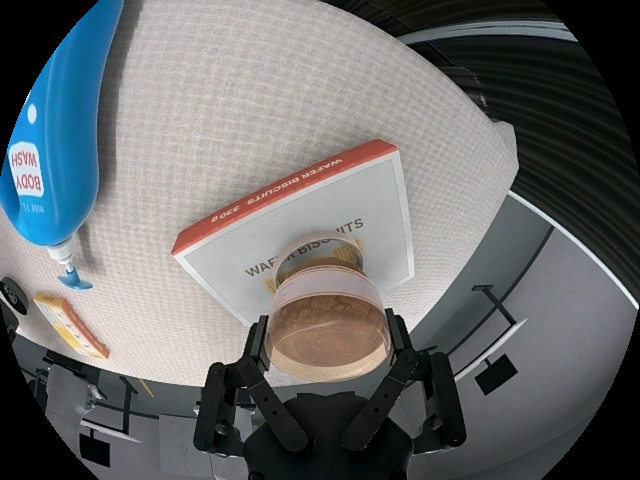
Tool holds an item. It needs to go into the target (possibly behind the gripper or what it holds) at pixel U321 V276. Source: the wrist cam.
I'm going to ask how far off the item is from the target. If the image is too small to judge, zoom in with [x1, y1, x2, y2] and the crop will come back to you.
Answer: [230, 220, 450, 440]
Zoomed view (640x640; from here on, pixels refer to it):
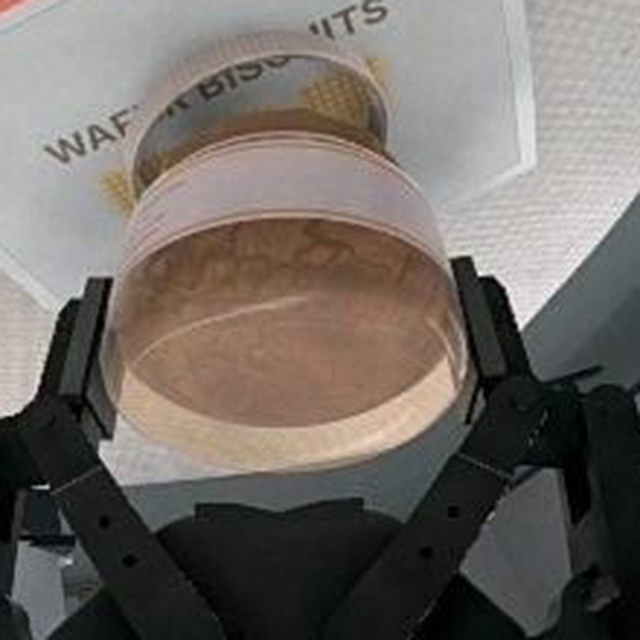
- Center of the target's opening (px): [265, 163]
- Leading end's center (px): [280, 217]
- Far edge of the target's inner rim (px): [292, 233]
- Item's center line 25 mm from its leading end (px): [282, 281]
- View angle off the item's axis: 43 deg
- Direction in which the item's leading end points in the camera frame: [0.01, -0.48, 0.88]
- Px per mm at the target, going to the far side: 2.2
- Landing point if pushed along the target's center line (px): [263, 172]
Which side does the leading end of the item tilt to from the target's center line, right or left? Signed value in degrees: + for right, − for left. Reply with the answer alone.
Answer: 13
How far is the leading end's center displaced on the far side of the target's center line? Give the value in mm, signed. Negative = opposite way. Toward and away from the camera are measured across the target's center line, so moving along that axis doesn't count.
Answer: 3.7
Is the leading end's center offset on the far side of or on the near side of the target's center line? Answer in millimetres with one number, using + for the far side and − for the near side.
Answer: 3.7
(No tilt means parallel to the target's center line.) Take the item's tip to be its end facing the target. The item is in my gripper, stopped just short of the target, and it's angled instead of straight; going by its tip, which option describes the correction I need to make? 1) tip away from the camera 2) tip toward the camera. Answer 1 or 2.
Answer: 2
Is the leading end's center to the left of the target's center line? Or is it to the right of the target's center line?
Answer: Left
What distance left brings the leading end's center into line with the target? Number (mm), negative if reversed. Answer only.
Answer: -1.5
